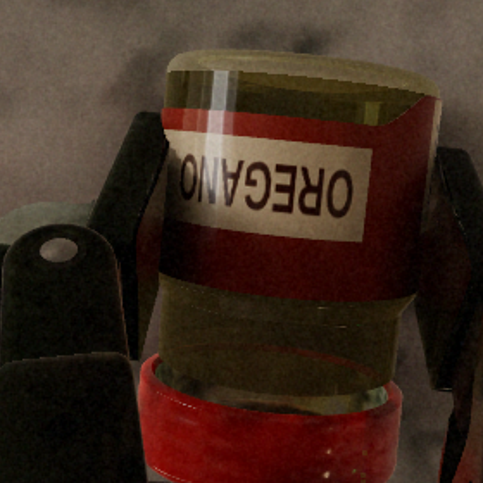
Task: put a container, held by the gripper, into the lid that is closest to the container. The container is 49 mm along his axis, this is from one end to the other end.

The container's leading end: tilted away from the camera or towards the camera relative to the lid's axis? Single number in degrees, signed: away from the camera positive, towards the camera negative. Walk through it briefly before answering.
If it were straight, the container would be seen about 75° from end-on
It's seen about 74° from end-on
Its rear end leans 75 - 74 = 1° towards the camera, so its leading end points away from the camera
=> 1
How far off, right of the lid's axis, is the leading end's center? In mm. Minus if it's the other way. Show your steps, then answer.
Leading end at [276, 357], lid at [272, 374]
Gap along the axis ≈ 2.5 mm
Pushed straight in, it lands at [275, 371]
Its miss has a component of 2.0 px right
Scale that way ≈ 5.9 px/mm
Offset = 2.0 / 5.9 = 0.3 mm
=> 0.3
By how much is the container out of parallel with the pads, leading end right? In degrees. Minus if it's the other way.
1
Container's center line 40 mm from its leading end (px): [299, 120]
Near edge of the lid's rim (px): [268, 414]
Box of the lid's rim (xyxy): [150, 343, 393, 416]
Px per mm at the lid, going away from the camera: 1.7
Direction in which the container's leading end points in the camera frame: [-0.09, 0.99, 0.13]
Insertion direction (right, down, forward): [-0.11, 0.99, 0.11]
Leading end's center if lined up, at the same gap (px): [274, 360]
